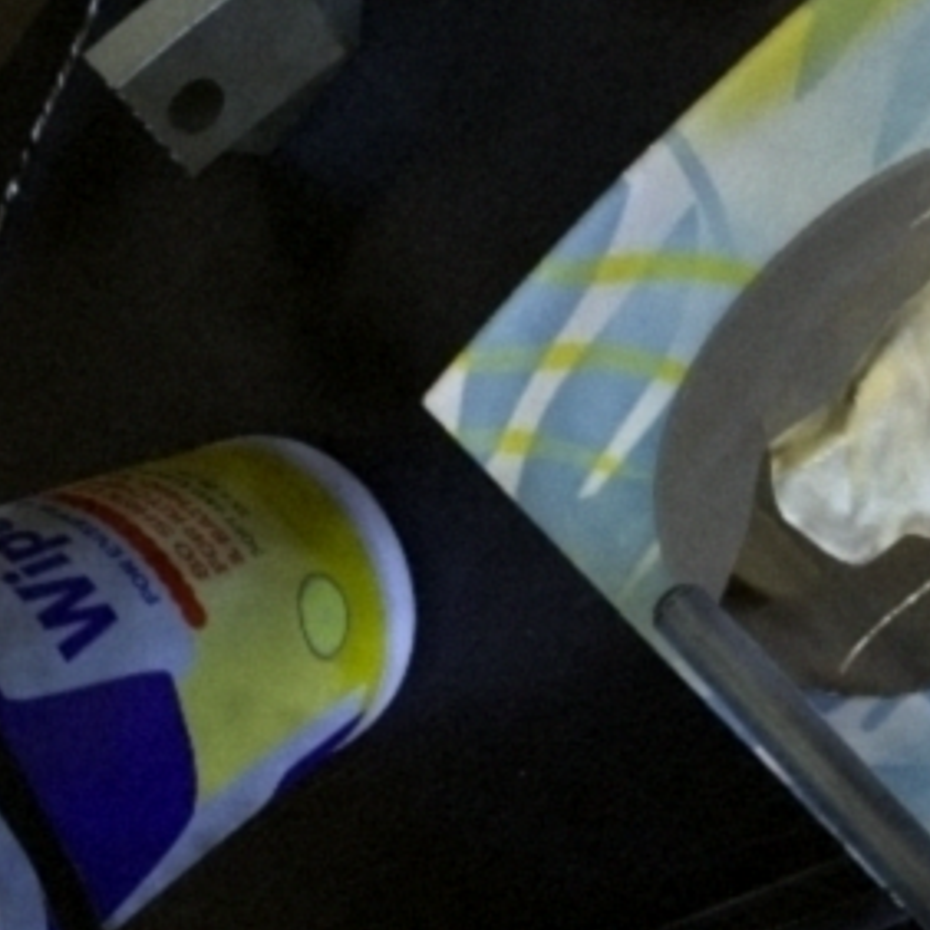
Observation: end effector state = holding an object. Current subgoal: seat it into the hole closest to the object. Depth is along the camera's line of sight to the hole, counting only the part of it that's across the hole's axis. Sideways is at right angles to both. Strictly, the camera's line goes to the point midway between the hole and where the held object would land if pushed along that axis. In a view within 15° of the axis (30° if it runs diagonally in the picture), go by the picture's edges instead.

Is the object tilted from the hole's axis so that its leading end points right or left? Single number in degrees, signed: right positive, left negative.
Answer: 0
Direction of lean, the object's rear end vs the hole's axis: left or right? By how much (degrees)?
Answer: 0°
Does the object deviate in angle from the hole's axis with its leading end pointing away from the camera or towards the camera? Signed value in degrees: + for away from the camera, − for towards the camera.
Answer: 2
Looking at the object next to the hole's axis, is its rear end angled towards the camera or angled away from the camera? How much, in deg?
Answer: 2° towards
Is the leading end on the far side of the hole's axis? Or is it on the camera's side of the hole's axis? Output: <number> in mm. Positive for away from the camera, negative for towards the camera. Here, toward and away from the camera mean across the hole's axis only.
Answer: 3.3
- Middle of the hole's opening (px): x=196, y=106
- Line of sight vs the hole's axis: 31°
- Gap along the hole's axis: 174.3 mm
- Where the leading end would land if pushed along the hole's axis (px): x=197, y=120
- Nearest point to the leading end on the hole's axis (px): x=674, y=580
